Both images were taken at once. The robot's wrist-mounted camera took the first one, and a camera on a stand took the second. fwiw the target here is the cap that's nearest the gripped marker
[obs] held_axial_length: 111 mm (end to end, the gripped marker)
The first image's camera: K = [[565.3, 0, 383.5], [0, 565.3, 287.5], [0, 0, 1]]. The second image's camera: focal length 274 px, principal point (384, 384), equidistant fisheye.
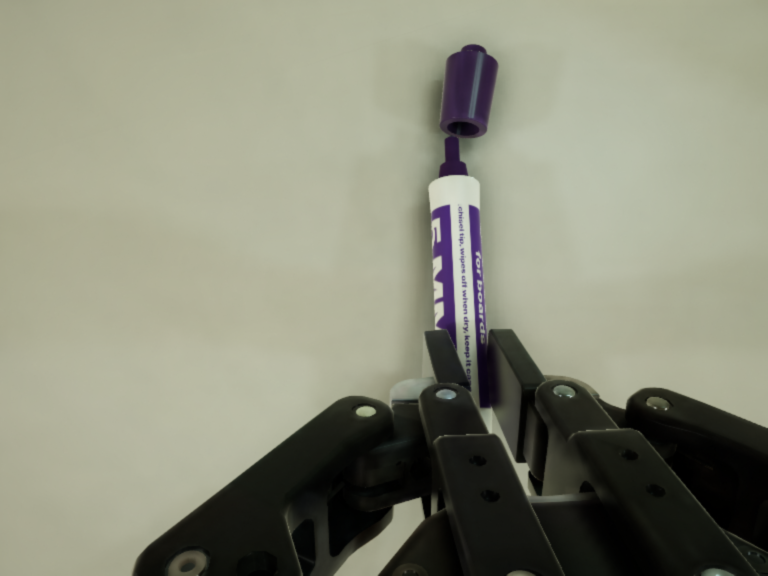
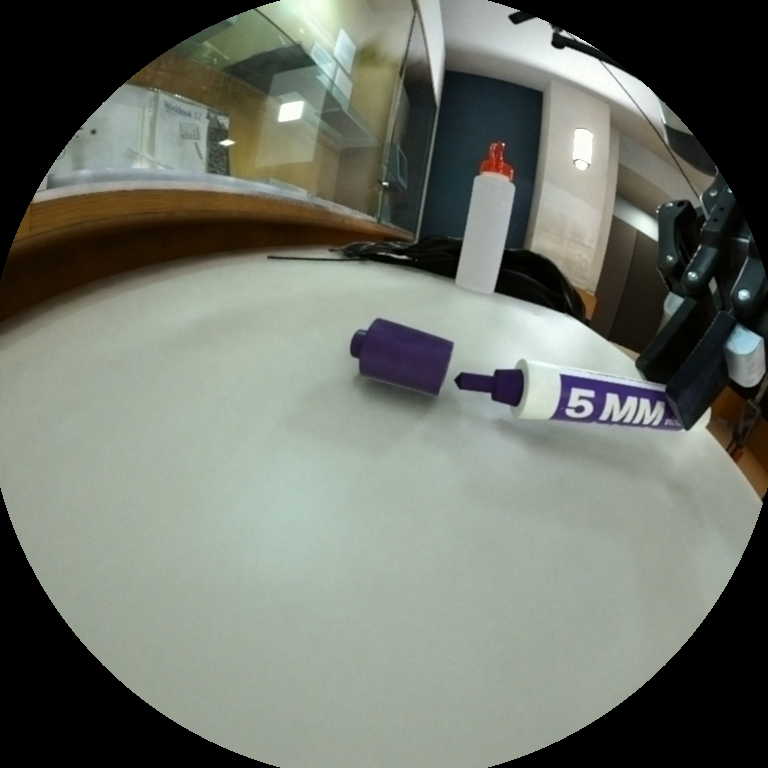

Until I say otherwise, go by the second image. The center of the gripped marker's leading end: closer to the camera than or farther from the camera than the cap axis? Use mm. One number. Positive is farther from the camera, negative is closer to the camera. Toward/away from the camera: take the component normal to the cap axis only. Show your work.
The second image: leading end at (453, 379), cap at (447, 369)
The first image: leading end at (451, 135), cap at (463, 128)
Let g be the gap along the axis, d the offset away from the second image's camera, and s the offset downward in the second image
s ≈ 2.2 mm
In the second image it looks 2.5 mm out along the axis: 1.0 g + 0.03 d = 2.5
In the first image it looks -3.7 mm across the axis (right is positive): 0.84 d - 0.54 s = -3.7
Solving: g = 2.6 mm, d = -3.0 mm
Answer: -3.0
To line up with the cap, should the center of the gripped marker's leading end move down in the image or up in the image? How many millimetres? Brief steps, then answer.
Leading end at (453, 379), cap at (447, 369)
Gap along the axis ≈ 2.6 mm
Pushed straight in, it lands at (444, 377)
Its miss has a component of 7.8 px down in the image
Scale that way ≈ 3.52 px/mm
Offset = 7.8 / 3.52 = 2.2 mm
Answer: 2.2 mm up
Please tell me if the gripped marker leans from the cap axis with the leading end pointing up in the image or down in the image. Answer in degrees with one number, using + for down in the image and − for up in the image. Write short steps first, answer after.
Leading end at (453, 379)
50 mm back along its center line: (602, 399)
If it were straight, that would be at (602, 430)
The difference has a component of 29.4 px up in the image
At about 3.26 px/mm, that's 29.4 / 3.26 = 9.0 mm
Its rear end leans asin(9.0 / 50) = 10° that way, so its leading end points down in the image
Answer: +10
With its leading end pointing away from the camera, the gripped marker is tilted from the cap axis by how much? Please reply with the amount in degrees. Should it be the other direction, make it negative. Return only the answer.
-5
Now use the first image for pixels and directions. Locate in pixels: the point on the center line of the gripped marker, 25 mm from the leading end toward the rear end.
(454, 202)
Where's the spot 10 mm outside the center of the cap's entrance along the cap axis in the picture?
(459, 156)
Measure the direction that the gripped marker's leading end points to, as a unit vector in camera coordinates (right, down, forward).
[-0.01, -0.97, 0.25]
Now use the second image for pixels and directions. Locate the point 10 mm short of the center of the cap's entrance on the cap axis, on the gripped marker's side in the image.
(479, 380)
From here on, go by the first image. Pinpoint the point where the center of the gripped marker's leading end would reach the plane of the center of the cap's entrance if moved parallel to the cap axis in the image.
(452, 127)
